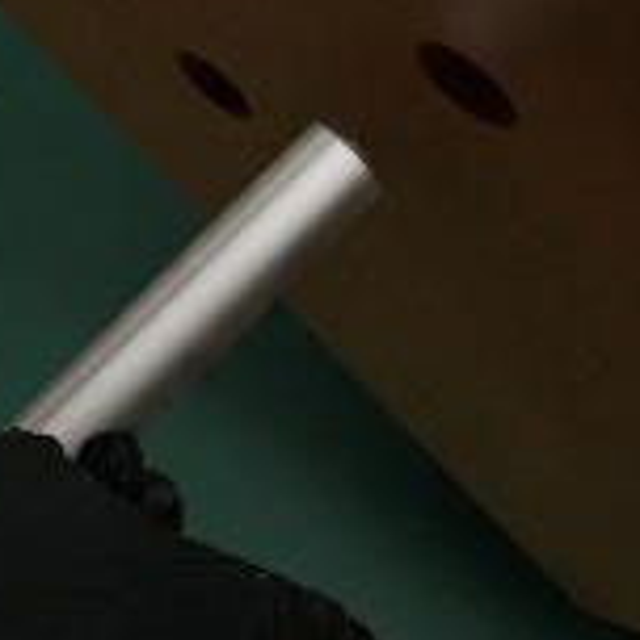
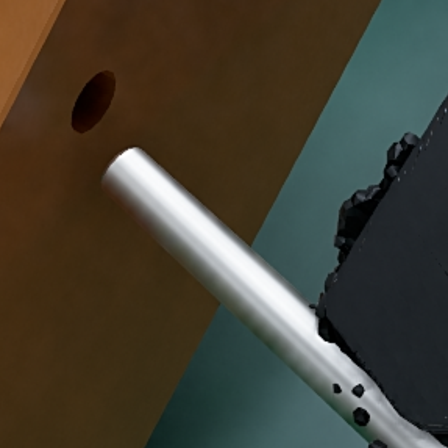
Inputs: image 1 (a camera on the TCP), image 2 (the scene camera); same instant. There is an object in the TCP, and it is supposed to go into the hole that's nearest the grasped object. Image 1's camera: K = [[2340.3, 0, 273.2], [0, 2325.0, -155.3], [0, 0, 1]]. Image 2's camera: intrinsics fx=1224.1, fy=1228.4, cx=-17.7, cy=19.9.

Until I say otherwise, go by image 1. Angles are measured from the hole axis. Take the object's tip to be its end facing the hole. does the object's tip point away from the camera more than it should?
no

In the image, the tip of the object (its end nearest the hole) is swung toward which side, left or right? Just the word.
right

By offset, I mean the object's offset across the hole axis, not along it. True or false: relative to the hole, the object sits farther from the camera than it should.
True

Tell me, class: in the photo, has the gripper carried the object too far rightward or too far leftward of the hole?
It has carried it too far leftward.

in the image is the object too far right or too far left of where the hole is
too far left
